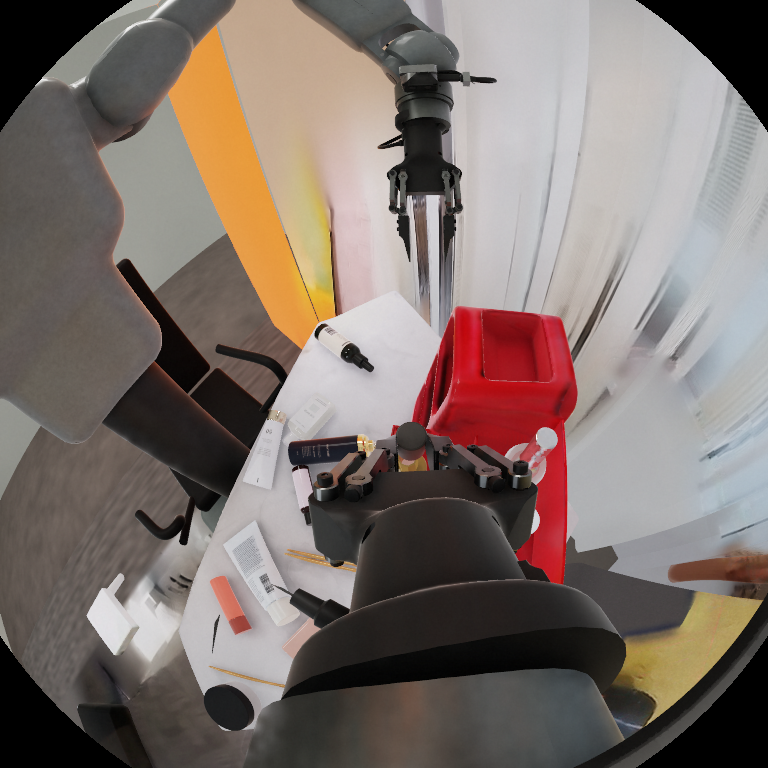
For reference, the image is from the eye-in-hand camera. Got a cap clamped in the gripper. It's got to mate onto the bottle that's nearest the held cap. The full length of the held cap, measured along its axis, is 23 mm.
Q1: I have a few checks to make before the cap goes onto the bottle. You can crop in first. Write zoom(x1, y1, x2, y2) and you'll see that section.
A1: zoom(370, 400, 470, 500)
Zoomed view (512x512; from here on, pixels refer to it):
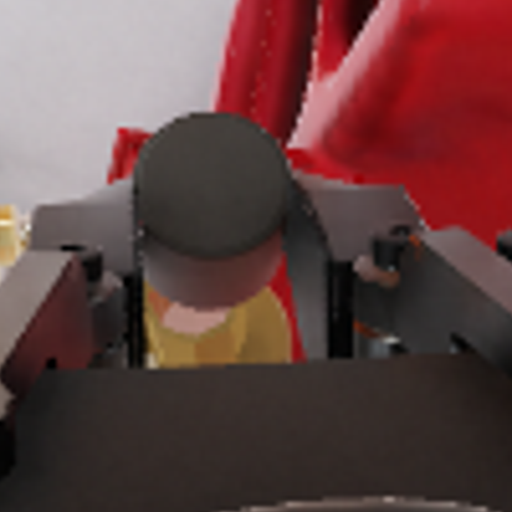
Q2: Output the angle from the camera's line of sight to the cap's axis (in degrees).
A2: 20.8
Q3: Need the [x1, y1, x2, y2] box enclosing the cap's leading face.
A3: [133, 173, 283, 313]
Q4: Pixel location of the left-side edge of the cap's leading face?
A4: [133, 252]
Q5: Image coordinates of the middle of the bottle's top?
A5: [191, 295]
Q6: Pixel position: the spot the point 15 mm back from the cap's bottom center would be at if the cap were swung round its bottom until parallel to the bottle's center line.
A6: [203, 202]
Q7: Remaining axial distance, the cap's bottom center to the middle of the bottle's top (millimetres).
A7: Can't tell exactly at this size: about 13 to 41 mm. A closer look would help.
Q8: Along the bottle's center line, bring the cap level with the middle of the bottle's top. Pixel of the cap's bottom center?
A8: [218, 321]
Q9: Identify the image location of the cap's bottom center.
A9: [208, 242]
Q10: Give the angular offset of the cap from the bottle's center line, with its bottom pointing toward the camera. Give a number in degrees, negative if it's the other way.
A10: -1.5
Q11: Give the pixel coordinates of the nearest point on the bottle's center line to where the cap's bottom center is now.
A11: [177, 213]
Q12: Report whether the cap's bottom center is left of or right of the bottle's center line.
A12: Right
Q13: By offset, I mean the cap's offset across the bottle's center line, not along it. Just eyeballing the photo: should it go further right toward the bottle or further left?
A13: It should go further left.
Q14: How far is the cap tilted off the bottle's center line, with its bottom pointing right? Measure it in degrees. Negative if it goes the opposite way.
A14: -4.0
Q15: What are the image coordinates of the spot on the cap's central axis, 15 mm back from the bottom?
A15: [210, 204]
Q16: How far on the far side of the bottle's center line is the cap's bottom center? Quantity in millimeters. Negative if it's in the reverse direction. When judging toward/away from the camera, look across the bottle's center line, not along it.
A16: -5
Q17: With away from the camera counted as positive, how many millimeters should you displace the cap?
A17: 5 mm
